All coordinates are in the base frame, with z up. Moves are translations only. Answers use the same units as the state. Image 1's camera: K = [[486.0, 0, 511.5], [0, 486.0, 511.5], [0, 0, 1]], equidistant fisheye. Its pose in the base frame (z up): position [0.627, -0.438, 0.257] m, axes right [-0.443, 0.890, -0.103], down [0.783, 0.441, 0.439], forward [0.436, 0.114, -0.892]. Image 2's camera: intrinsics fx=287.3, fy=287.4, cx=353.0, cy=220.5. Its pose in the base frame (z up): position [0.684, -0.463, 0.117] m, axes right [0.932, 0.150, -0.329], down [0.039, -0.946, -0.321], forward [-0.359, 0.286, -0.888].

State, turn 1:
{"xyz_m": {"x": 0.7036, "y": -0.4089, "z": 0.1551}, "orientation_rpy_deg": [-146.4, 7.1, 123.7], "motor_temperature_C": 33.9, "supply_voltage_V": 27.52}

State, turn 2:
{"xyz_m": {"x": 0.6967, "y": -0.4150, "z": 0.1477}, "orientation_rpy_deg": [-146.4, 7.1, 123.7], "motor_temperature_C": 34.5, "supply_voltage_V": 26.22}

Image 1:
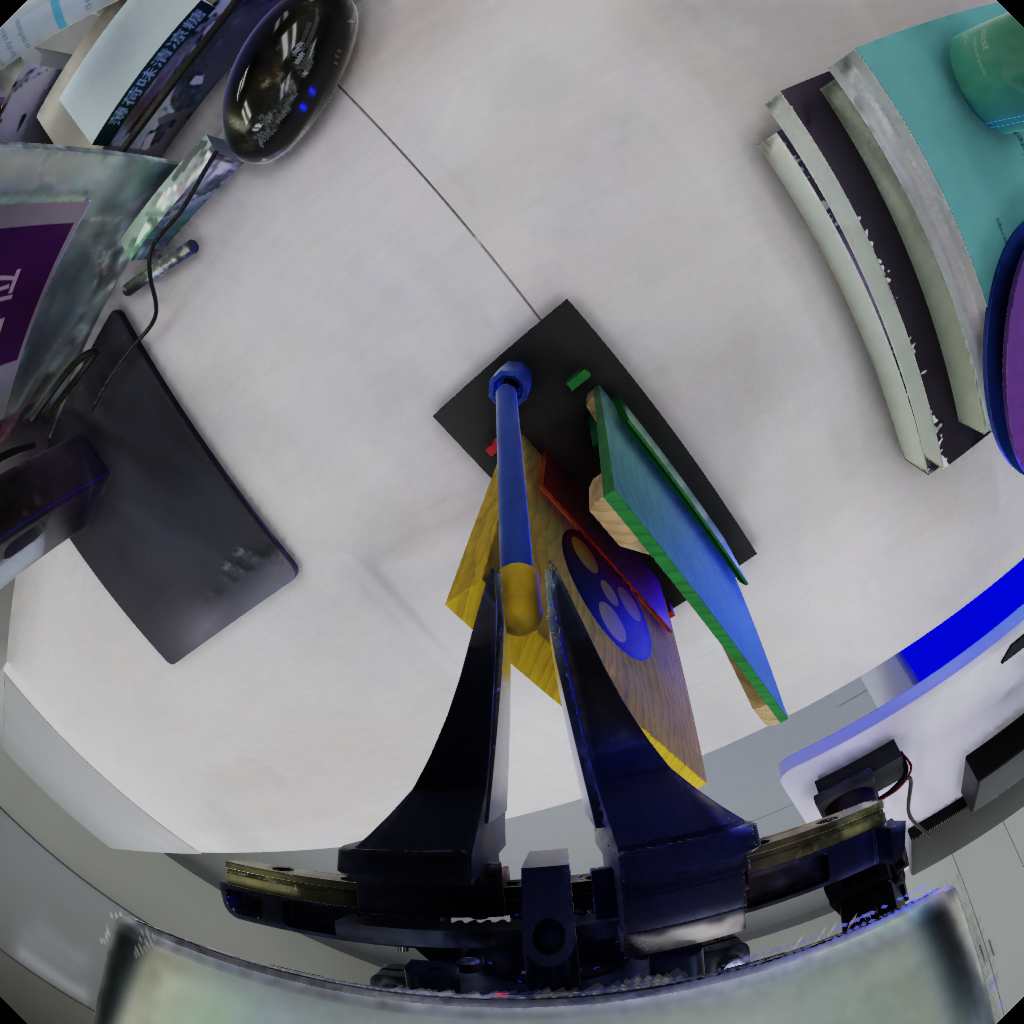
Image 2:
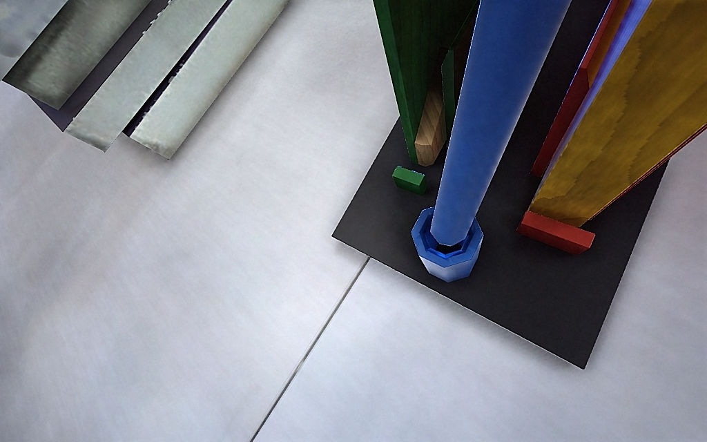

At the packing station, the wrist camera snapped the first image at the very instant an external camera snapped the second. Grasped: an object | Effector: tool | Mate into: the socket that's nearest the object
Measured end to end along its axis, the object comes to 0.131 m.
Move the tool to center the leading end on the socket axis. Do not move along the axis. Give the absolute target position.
{"x": 0.6964, "y": -0.4143, "z": 0.1477}
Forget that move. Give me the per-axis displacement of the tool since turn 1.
{"x": -0.0069, "y": -0.0061, "z": -0.0074}
